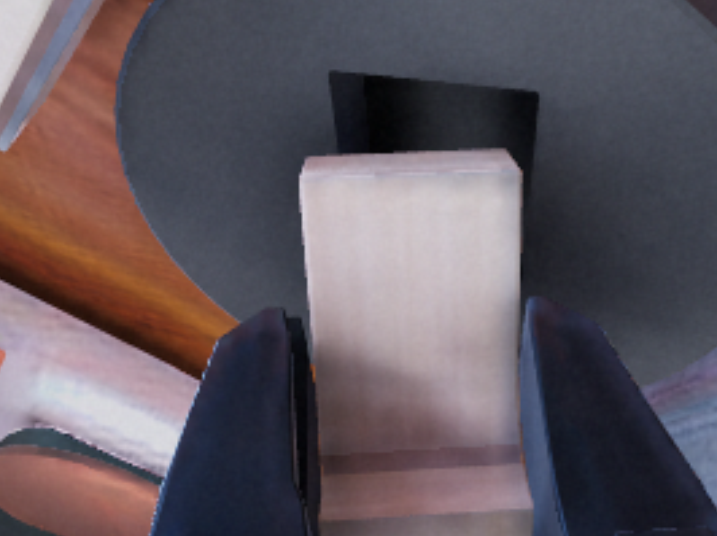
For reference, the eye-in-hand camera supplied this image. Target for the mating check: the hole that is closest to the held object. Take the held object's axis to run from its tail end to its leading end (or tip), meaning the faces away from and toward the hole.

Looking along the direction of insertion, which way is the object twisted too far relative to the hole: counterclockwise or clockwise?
counterclockwise
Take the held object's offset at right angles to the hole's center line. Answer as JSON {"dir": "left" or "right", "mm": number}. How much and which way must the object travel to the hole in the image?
{"dir": "left", "mm": 1.0}
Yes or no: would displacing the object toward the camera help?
Yes
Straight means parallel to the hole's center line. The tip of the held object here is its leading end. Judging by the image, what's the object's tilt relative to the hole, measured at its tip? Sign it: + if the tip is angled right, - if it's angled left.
-9°
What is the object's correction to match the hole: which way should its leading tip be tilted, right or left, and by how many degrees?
Right, 9 degrees
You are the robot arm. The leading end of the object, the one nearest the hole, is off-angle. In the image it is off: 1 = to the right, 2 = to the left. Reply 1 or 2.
2
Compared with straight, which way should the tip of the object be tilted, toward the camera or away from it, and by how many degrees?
Toward the camera, 31°
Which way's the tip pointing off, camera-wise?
Away from the camera.
